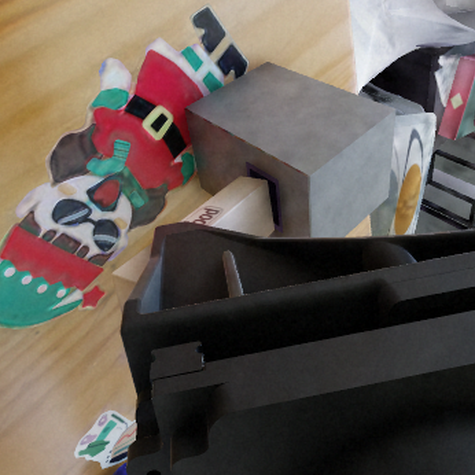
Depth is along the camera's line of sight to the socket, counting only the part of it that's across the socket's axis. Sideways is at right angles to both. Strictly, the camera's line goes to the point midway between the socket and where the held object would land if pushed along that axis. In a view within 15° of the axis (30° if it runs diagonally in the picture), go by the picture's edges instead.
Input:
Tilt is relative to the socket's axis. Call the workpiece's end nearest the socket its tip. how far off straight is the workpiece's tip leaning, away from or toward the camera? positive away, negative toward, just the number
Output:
+18°
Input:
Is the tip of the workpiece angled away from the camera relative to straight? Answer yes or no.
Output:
yes
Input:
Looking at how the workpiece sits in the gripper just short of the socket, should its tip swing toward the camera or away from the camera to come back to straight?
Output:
Its tip should swing 18° toward the camera.
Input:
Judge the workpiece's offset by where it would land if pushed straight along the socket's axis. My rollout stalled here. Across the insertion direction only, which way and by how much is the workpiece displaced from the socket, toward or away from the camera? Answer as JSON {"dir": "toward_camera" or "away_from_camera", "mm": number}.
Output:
{"dir": "toward_camera", "mm": 2}
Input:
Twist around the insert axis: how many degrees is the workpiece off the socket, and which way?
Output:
12°, counterclockwise
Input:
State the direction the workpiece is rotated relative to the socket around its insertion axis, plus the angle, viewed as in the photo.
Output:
counterclockwise, 12°
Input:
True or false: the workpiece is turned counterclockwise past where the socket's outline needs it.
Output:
True
